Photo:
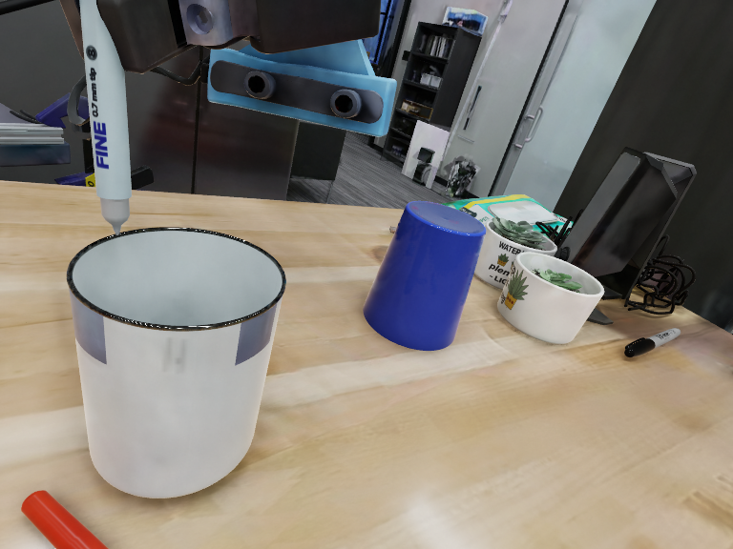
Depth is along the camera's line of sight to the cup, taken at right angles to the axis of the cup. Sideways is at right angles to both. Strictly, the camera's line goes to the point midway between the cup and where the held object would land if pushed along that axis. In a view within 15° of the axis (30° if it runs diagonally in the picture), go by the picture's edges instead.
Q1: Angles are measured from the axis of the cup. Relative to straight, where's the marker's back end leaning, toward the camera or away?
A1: It's leaning away from the camera.
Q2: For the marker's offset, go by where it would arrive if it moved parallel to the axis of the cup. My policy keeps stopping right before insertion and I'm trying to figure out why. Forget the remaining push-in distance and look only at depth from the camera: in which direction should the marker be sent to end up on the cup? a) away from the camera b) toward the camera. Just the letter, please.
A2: b
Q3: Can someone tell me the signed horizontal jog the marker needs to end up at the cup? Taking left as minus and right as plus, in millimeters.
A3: +23.1 mm
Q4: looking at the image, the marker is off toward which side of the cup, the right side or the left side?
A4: the left side
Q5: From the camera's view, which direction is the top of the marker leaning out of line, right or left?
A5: Left
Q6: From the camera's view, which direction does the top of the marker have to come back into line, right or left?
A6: Right
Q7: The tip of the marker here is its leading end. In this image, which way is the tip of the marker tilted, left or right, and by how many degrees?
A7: Right, 3 degrees
